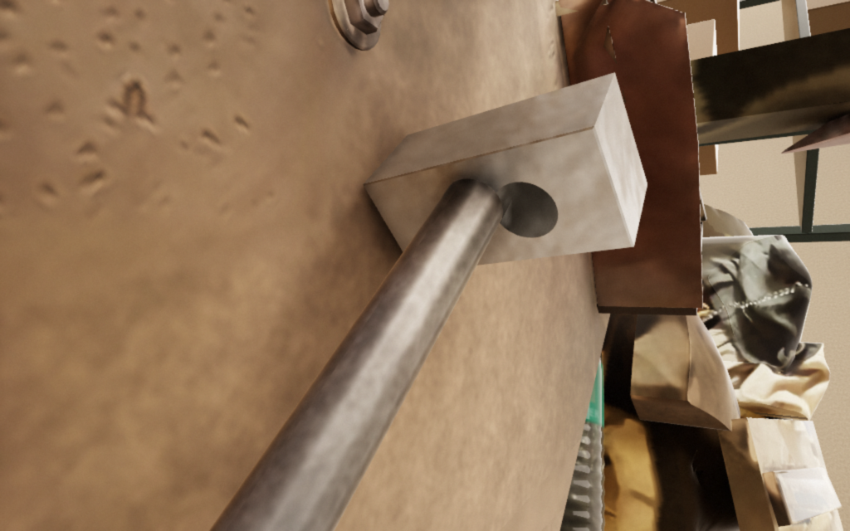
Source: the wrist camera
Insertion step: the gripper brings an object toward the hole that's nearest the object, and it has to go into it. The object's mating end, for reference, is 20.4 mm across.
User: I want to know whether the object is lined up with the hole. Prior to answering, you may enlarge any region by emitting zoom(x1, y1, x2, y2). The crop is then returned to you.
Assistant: zoom(330, 120, 560, 350)
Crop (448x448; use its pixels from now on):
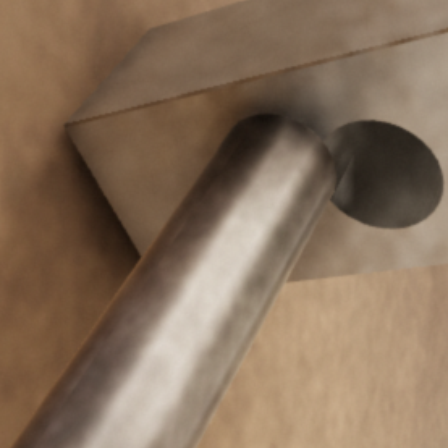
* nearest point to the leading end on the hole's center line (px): (377, 179)
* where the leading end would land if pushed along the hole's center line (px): (281, 161)
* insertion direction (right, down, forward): [0.39, -0.65, 0.66]
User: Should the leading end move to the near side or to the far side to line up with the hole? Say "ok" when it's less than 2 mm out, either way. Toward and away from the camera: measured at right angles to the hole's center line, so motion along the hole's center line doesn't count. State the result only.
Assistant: near side
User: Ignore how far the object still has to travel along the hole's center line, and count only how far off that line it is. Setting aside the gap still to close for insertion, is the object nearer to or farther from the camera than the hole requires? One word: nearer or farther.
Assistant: farther
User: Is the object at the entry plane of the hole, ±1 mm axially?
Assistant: yes
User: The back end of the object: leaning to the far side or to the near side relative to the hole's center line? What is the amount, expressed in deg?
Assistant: 1° to the near side
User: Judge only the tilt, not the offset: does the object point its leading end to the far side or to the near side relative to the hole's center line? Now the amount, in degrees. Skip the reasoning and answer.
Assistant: 1° to the far side
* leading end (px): (280, 164)
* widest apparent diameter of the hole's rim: 131 px
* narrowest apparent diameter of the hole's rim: 103 px
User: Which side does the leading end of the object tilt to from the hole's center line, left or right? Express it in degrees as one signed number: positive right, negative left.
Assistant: 1
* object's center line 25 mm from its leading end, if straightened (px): (226, 259)
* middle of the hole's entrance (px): (378, 176)
